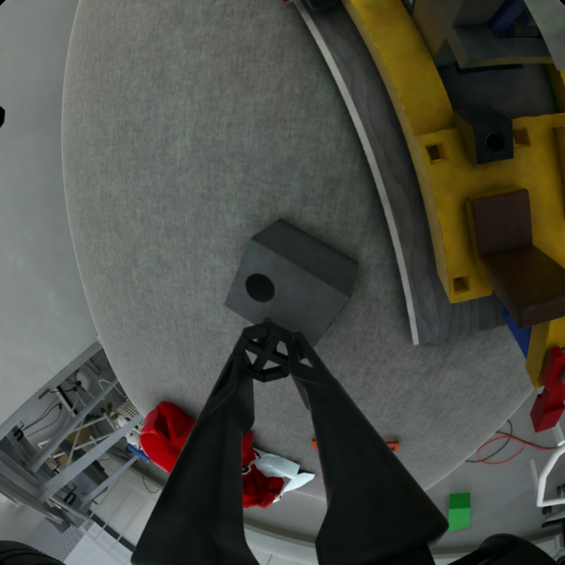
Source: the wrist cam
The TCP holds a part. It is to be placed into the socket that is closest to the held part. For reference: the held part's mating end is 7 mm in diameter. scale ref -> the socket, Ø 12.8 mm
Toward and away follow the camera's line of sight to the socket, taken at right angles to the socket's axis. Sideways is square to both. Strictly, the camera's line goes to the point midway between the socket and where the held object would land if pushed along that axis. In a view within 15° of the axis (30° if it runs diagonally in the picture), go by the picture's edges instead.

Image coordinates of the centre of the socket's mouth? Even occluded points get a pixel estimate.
[259, 288]
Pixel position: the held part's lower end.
[267, 319]
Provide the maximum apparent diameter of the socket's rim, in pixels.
32 px
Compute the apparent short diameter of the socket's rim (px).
26 px
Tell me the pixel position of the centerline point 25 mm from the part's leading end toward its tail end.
[266, 352]
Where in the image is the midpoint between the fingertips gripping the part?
[267, 342]
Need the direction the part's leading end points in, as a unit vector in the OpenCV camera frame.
[-0.04, -0.29, 0.95]
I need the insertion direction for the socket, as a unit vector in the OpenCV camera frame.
[0.33, -0.43, 0.84]
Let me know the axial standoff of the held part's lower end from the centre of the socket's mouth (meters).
0.0033 m
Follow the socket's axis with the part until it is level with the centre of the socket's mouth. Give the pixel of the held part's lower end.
[270, 315]
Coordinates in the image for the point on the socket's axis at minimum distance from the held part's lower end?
[256, 291]
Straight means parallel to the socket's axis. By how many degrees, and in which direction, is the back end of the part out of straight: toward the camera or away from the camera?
20°, toward the camera
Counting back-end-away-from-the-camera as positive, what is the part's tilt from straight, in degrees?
-20 degrees
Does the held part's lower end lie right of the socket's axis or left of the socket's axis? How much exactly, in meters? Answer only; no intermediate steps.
Right, 0.0102 m
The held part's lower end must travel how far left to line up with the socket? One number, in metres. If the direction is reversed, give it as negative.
0.0102
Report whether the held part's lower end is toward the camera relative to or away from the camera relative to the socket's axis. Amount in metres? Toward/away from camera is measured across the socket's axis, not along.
Away, 0.0079 m
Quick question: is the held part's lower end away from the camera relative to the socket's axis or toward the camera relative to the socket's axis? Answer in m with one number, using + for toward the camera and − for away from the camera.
-0.0079
